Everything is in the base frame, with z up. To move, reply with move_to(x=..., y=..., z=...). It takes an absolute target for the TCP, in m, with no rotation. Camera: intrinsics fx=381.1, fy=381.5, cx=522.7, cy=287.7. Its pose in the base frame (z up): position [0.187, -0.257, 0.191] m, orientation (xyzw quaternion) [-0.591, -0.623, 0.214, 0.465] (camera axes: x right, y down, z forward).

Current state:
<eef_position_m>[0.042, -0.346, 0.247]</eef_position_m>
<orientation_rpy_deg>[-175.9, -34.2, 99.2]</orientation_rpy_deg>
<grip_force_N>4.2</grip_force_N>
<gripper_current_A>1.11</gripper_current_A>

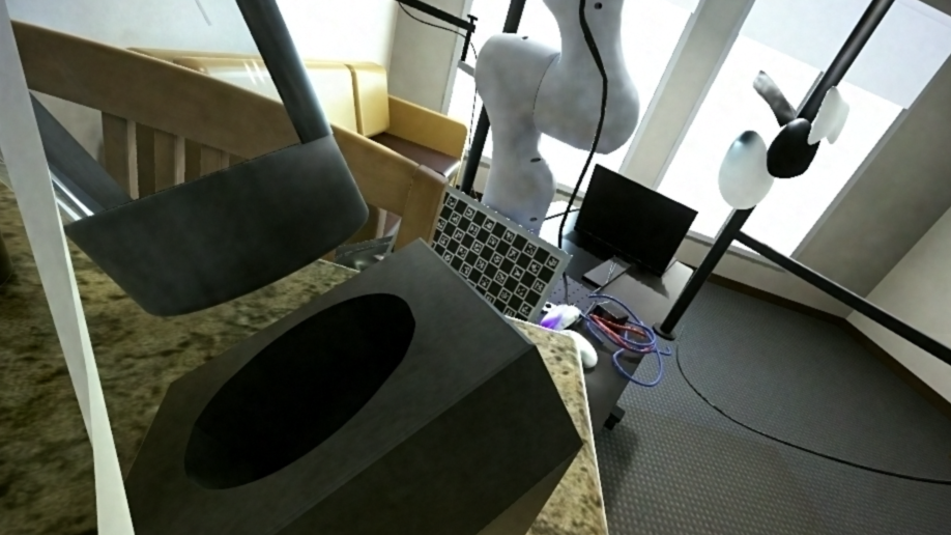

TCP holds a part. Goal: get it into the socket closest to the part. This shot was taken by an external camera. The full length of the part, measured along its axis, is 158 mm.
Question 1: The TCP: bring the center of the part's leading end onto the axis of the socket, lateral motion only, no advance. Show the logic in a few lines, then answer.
Now at [0.042, -0.346, 0.247]
Move by [0.030, 0.002, 0.002]
x: 0.042 + 0.030 = 0.072
y: -0.346 + 0.002 = -0.344
z: 0.247 + 0.002 = 0.249
=> move_to(x=0.072, y=-0.344, z=0.249)

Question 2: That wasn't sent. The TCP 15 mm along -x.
move_to(x=0.027, y=-0.346, z=0.247)
